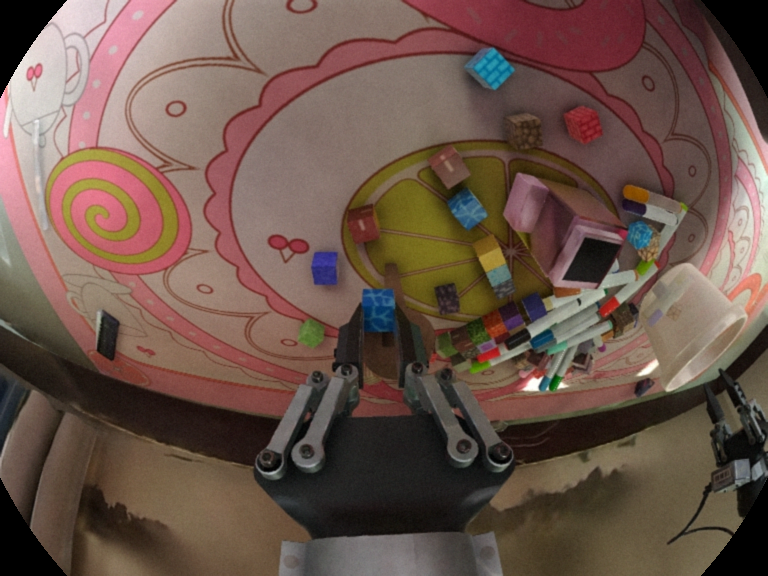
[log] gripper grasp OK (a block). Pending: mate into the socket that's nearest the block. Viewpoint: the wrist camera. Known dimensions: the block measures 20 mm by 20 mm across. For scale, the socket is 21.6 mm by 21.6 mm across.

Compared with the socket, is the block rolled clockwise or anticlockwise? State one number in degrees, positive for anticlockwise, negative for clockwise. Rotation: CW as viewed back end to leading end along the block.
-1
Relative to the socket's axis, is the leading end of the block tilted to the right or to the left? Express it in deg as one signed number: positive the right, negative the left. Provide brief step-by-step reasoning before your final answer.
Leading end at (378, 322)
20 mm back along its center line: (378, 296)
If it were straight, that would be at (378, 300)
The difference has a component of 0.6 px to the left
At about 1.63 px/mm, that's 0.6 / 1.63 = 0.4 mm
Its back end leans asin(0.4 / 20) = 1° that way, so its leading end points to the right
=> +1
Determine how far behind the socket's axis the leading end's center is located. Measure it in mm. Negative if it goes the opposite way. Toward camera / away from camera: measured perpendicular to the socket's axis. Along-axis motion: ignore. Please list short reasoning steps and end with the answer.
Leading end at (378, 322), socket at (397, 333)
Gap along the axis ≈ 9.6 mm
Pushed straight in, it lands at (377, 331)
Its miss has a component of 1.2 px away from the viewer
Scale that way ≈ 1.15 px/mm
Offset = 1.2 / 1.15 = 1.0 mm
=> +1.0
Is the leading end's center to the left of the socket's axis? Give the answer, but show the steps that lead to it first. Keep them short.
Leading end at (378, 322), socket at (397, 333)
Gap along the axis ≈ 9.6 mm
Pushed straight in, it lands at (377, 331)
Its miss has a component of 19.9 px to the left
Scale that way ≈ 1.48 px/mm
Offset = 19.9 / 1.48 = 13.4 mm
=> yes
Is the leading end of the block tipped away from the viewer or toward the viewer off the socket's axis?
toward
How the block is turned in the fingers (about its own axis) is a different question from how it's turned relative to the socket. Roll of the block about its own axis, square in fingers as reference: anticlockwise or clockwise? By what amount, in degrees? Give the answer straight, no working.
clockwise, 1°
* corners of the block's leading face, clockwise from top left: (363, 313), (392, 313), (394, 332), (362, 332)
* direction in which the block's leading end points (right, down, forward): [-0.02, 0.85, 0.53]
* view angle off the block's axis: 52°
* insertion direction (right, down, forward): [-0.03, 0.73, 0.68]
